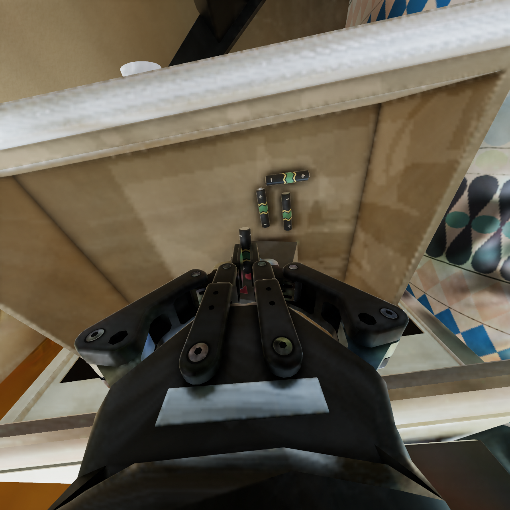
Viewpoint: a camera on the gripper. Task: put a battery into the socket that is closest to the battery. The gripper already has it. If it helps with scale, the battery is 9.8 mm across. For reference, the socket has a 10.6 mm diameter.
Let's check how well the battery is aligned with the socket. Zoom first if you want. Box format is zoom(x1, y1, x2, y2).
zoom(200, 200, 300, 300)
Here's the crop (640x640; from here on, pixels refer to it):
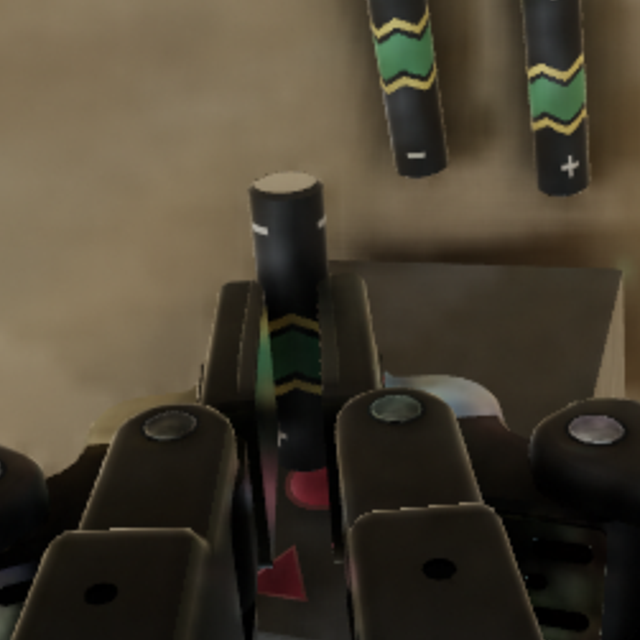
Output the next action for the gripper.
Tilt the battery's back end 8° left and 6° closer to the camera, pivoting on its leading end. Move the battery 2.1 mm right and 1.9 mm closer to the camera. Then slide it straight in.
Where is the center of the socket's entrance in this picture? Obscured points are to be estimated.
(326, 479)
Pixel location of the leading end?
(308, 463)
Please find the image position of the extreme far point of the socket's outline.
(320, 457)
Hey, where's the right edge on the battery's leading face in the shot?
(336, 460)
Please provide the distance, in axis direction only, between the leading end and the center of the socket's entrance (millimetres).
2.2 mm
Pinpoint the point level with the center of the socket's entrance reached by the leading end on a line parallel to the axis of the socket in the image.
(310, 474)
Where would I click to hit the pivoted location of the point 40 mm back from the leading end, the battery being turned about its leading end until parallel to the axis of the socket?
(249, 227)
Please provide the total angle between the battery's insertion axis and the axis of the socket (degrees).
10°
